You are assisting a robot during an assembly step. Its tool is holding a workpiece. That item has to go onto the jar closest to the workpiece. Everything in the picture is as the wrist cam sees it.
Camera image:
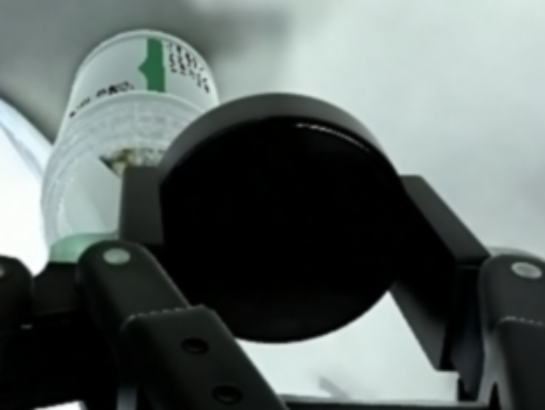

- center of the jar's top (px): [141, 228]
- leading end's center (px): [270, 206]
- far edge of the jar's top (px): [156, 314]
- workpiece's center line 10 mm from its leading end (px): [277, 231]
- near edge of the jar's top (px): [124, 135]
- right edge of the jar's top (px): [240, 214]
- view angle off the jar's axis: 25 degrees
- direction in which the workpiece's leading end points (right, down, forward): [0.06, -0.38, 0.92]
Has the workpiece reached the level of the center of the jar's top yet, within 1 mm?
no
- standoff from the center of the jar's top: 6 mm
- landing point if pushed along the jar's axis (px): [266, 194]
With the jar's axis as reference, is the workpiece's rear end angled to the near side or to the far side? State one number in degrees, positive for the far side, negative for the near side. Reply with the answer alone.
+4
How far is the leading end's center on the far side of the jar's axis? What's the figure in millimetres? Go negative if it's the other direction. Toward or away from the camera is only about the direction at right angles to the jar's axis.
-4
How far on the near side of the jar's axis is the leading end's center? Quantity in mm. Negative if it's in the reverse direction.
+4
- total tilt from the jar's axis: 4 degrees
